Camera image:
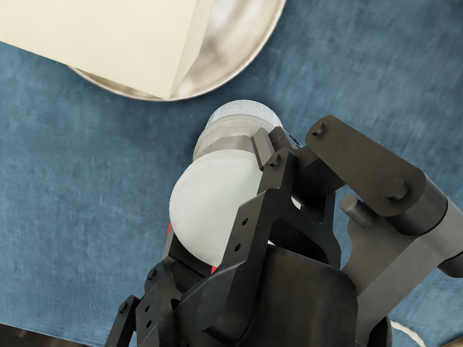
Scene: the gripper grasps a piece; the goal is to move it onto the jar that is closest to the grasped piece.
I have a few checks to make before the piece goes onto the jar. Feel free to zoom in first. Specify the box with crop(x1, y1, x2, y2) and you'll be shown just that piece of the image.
crop(120, 90, 320, 290)
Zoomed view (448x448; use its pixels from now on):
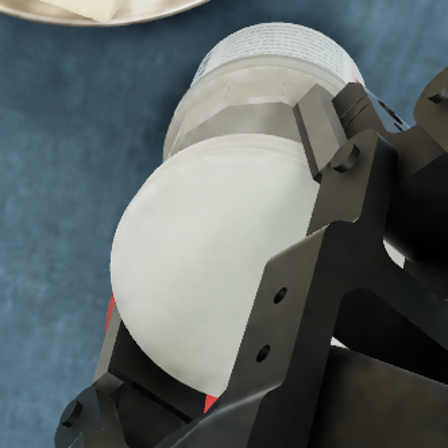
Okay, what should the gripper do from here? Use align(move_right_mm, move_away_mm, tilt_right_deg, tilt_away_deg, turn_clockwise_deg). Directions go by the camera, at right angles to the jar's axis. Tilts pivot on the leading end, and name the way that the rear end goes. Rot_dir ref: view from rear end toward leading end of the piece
align(0.1, -1.2, 4, 8, 0)
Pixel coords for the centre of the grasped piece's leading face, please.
(254, 260)
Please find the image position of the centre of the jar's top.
(265, 191)
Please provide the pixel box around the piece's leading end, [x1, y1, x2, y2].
[124, 133, 388, 374]
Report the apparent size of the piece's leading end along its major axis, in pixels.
267
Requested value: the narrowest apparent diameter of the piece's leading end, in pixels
238
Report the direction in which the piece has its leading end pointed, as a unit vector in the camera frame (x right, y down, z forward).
[0.15, -0.35, 0.92]
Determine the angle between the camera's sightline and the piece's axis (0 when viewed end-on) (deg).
27
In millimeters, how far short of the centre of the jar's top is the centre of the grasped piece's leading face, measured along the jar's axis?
25 mm
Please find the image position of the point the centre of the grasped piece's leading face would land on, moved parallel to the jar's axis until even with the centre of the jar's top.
(263, 196)
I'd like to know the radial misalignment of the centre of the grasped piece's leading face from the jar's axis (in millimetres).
1
